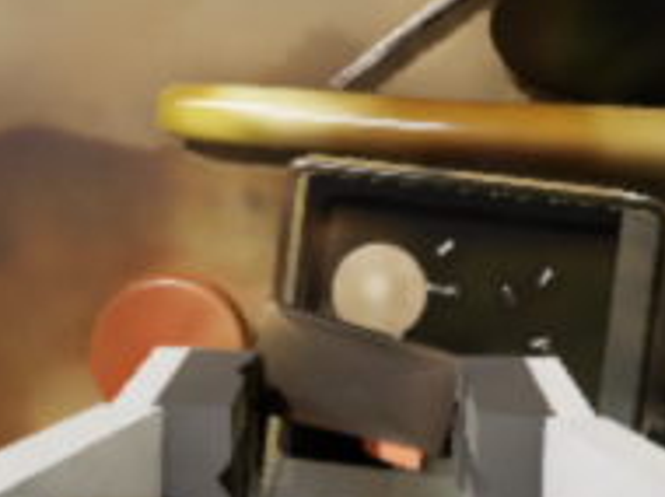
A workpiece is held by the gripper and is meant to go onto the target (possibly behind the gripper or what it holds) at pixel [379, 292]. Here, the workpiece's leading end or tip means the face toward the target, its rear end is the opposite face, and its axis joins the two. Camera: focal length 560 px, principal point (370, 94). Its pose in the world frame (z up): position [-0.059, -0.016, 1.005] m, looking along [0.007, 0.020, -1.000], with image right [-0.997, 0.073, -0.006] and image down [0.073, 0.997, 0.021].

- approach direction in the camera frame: [0.01, -0.02, 1.00]
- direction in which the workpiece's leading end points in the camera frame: [0.00, -0.04, 1.00]
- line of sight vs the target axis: 21°

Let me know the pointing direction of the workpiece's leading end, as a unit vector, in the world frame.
[0.01, -0.02, -1.00]

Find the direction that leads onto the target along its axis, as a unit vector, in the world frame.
[0.00, 0.00, -1.00]

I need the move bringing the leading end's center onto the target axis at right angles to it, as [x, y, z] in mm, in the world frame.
[-3.8, 0.5, 0.0]

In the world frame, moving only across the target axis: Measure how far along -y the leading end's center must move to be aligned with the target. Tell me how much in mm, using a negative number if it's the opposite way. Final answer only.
0

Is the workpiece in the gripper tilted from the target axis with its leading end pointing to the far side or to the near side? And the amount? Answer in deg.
near side, 1°
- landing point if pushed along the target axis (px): (361, 291)
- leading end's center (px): (356, 374)

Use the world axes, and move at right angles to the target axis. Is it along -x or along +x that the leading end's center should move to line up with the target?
-x

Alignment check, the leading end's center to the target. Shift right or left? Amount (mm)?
right, 4 mm
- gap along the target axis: 33 mm
